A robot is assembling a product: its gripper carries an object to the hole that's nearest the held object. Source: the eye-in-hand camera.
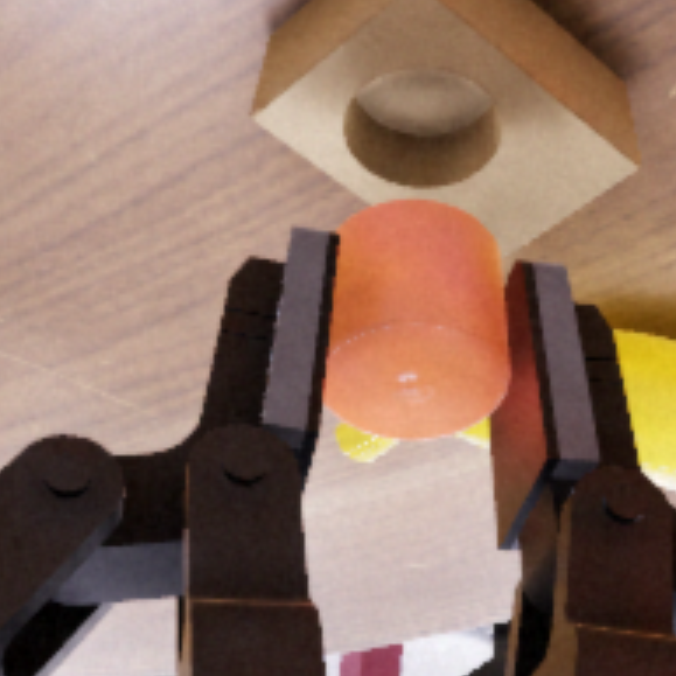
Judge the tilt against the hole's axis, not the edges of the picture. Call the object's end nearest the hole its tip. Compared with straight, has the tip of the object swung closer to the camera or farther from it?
farther
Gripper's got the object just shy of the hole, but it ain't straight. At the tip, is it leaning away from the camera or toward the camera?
Away
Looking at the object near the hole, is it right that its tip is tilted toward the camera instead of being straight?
No
